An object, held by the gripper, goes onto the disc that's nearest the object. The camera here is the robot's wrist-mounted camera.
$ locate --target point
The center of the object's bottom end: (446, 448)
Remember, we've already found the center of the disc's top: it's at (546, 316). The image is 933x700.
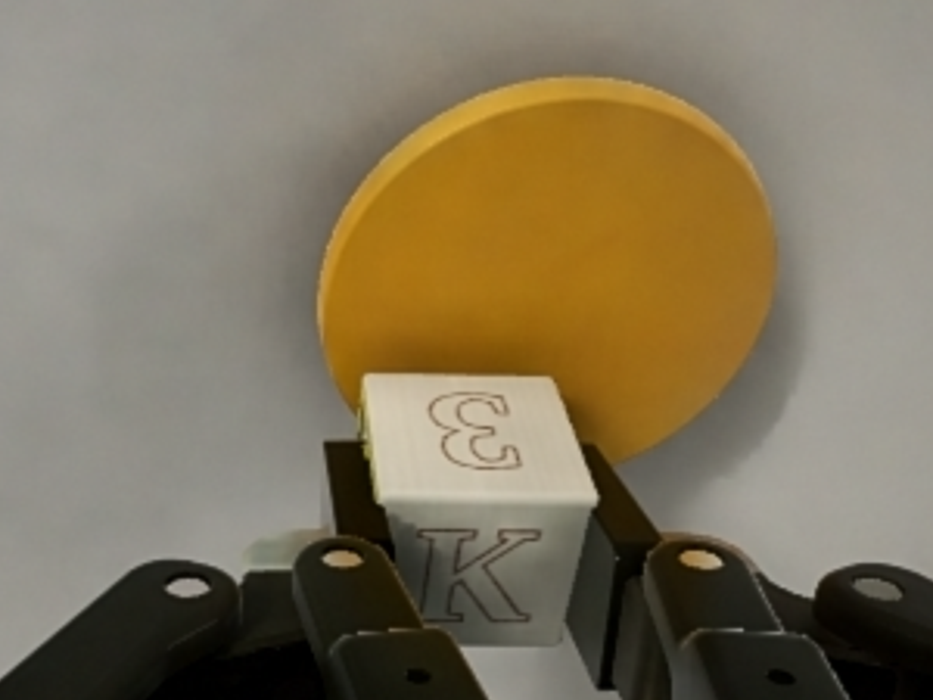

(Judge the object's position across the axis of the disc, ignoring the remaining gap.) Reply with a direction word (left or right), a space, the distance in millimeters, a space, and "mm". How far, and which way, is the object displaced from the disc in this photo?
left 21.0 mm
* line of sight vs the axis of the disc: 35.8°
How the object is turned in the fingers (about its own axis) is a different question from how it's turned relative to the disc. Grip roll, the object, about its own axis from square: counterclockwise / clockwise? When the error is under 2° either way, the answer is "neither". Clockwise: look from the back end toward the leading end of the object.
neither
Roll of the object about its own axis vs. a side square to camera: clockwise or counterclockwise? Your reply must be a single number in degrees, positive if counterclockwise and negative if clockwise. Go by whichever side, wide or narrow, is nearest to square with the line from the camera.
-16.5
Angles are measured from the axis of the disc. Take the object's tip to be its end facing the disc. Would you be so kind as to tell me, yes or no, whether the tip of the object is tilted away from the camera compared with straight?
Yes
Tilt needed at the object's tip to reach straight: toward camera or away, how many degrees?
Toward, 2.1°
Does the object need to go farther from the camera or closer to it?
Closer to the camera, by 14.4 mm.
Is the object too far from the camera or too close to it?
Too far from the camera, by 14.4 mm.
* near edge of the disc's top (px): (496, 109)
